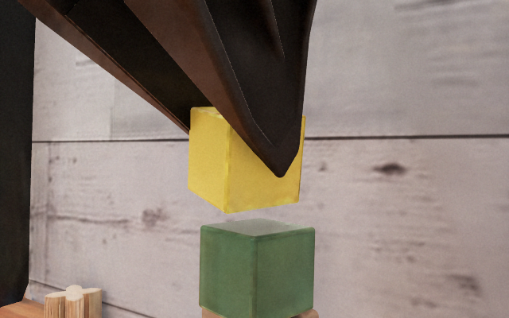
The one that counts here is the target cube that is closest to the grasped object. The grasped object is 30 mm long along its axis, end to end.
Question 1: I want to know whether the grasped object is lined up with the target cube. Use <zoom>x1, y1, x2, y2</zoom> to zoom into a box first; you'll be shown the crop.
<zoom>100, 38, 380, 318</zoom>
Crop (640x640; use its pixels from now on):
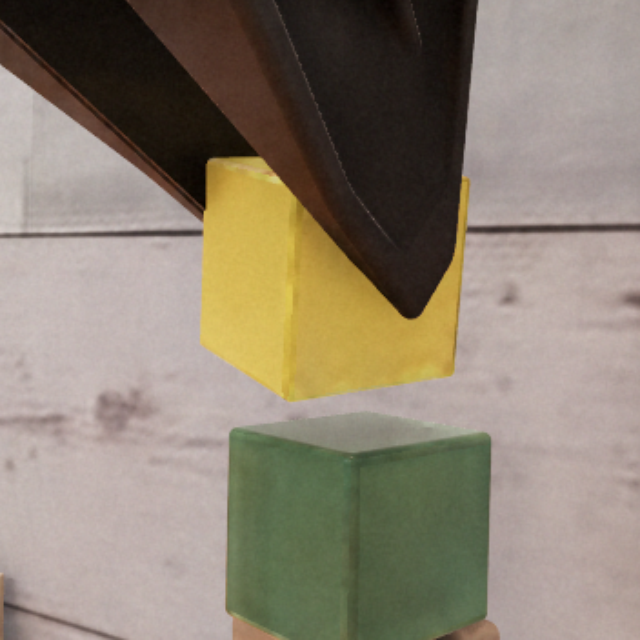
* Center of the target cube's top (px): (360, 429)
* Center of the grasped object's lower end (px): (324, 361)
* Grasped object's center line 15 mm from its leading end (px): (329, 265)
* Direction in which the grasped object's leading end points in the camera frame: [-0.06, 0.98, 0.20]
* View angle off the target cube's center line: 80 degrees
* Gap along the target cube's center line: 10.0 mm
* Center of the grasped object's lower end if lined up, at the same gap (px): (361, 363)
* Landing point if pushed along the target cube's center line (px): (323, 427)
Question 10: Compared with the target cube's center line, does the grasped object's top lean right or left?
Right
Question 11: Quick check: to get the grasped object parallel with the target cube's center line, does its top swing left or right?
Left
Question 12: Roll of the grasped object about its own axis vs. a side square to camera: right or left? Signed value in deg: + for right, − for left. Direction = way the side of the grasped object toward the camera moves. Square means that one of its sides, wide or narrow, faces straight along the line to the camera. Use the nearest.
32
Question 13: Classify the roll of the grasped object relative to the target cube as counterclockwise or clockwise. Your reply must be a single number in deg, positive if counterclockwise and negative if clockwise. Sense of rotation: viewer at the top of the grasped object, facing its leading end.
-9
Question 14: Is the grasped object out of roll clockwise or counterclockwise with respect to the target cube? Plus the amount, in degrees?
Clockwise, 9 degrees
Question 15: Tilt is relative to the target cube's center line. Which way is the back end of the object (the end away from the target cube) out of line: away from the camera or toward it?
Toward it
